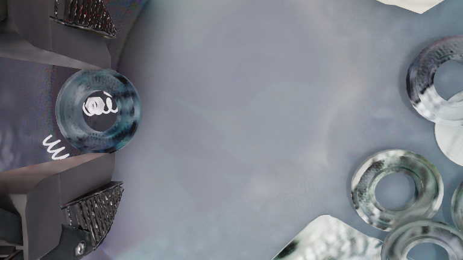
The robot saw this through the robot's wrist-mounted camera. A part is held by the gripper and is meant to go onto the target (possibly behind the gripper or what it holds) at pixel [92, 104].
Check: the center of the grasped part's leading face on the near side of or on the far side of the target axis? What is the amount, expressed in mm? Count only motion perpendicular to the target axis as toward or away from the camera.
8.4 mm to the near side
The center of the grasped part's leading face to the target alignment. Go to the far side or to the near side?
Far side
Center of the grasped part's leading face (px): (101, 111)
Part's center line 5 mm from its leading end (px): (97, 111)
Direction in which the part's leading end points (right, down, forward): [0.10, -0.05, 0.99]
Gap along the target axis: 6.0 mm
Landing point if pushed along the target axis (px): (107, 111)
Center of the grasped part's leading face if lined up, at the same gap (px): (87, 104)
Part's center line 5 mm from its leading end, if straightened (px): (97, 111)
